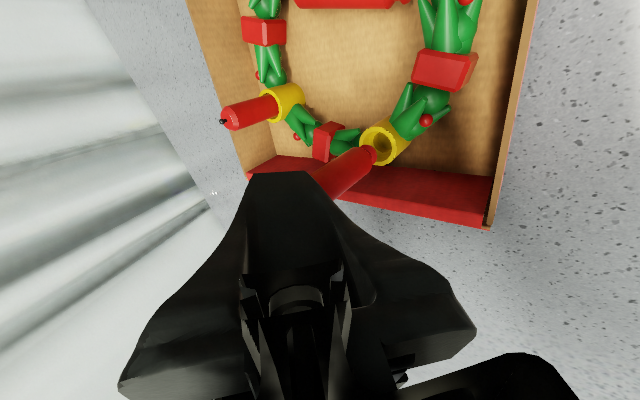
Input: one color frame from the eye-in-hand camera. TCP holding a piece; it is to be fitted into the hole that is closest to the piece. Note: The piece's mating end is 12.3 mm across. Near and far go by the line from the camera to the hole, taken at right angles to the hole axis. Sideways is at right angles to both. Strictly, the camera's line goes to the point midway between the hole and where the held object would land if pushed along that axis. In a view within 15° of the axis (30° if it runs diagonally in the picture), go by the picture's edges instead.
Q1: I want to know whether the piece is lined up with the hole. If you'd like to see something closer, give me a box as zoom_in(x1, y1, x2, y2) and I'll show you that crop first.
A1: zoom_in(300, 100, 400, 200)
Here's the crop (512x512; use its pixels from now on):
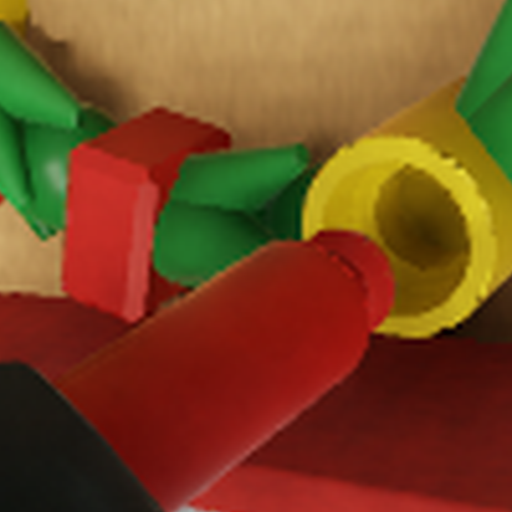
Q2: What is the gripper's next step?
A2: Swing the piece's rear end 3 degrees to the near side, pivoting on its leading end. Then push it straight in.
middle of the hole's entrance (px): (393, 240)
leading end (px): (351, 277)
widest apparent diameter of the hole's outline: 161 px
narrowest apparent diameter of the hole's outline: 142 px
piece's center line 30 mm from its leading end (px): (189, 393)
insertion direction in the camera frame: [0.59, -0.48, 0.65]
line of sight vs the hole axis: 32 degrees
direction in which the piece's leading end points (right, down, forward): [0.63, -0.48, 0.61]
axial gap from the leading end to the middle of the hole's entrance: 11.5 mm
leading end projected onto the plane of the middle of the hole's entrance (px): (397, 241)
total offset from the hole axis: 0.5 mm
